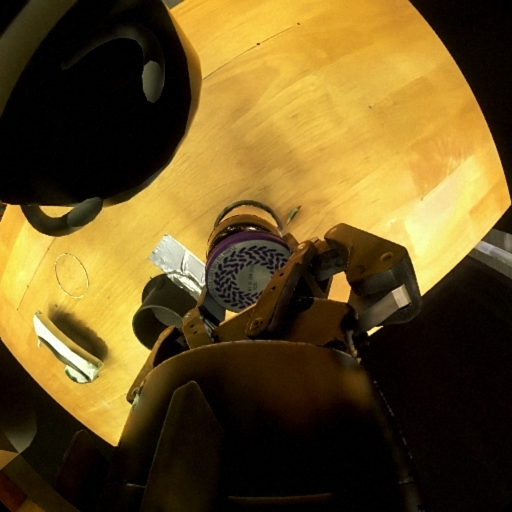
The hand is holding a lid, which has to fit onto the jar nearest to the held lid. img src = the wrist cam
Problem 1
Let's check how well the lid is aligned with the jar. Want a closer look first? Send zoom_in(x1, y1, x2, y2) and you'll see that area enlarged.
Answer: zoom_in(150, 180, 330, 360)
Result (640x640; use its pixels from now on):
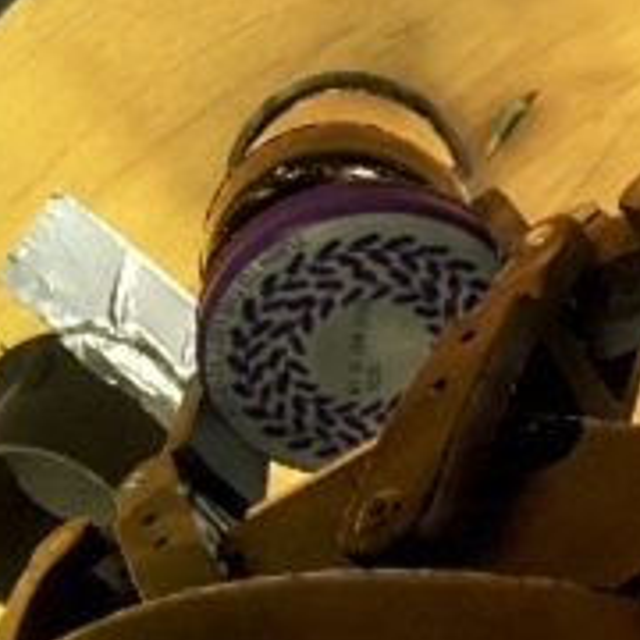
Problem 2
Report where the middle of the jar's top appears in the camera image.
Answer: (336,312)
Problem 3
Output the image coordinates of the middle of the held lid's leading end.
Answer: (362,330)
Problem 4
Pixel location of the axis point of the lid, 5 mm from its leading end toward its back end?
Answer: (366,345)
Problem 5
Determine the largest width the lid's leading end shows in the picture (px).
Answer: 334 px
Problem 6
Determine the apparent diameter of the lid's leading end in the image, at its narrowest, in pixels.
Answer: 270 px
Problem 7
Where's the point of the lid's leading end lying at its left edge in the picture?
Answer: (193,333)
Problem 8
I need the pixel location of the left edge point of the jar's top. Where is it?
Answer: (198,301)
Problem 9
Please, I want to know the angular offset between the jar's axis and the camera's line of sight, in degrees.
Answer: 20°
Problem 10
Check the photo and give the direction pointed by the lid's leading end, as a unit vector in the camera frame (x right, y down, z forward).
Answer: [-0.15, -0.52, 0.84]
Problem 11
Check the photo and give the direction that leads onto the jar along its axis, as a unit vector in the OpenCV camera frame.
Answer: [0.00, -0.30, 0.95]
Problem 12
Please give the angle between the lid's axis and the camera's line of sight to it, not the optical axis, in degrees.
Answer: 36°
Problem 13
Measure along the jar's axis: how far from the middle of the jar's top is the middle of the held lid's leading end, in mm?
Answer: 14.5 mm
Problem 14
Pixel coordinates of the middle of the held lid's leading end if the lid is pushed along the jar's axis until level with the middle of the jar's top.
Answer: (363,305)
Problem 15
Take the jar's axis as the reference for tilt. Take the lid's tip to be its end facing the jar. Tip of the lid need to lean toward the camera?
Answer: No
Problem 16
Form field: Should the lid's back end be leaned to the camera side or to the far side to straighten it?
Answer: The back end should be leaned 13° to the camera side.
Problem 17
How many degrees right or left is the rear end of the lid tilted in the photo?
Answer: 10° right.
